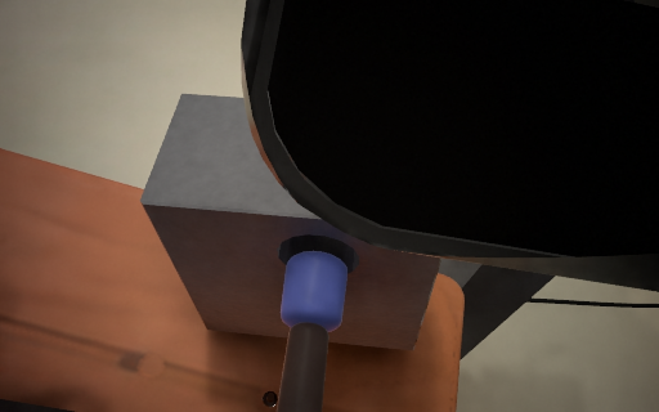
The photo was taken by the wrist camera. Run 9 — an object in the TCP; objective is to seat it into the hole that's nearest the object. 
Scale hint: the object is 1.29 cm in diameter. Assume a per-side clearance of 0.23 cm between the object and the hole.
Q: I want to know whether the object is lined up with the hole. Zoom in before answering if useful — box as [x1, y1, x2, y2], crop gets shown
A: [210, 152, 470, 412]
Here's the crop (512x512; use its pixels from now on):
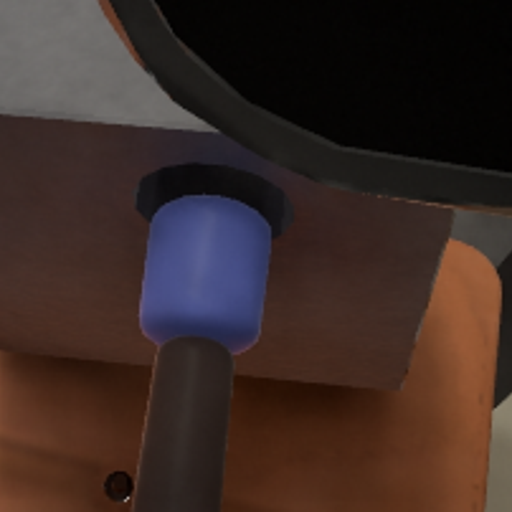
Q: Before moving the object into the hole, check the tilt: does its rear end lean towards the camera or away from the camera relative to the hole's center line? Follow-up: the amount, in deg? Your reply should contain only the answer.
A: away, 5°
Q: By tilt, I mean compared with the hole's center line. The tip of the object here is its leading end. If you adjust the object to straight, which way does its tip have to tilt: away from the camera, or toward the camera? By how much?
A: Away from the camera, 5 degrees
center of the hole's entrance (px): (213, 207)
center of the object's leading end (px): (213, 212)
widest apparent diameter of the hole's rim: 162 px
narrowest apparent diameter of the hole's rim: 80 px
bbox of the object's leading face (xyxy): [156, 186, 270, 235]
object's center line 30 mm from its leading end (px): (177, 503)
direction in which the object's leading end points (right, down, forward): [0.10, -0.86, 0.51]
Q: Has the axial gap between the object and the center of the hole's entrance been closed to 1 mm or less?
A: yes
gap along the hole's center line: 0.3 mm
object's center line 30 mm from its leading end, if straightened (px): (173, 496)
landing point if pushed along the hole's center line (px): (214, 209)
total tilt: 5°
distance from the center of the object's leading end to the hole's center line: 0.5 mm
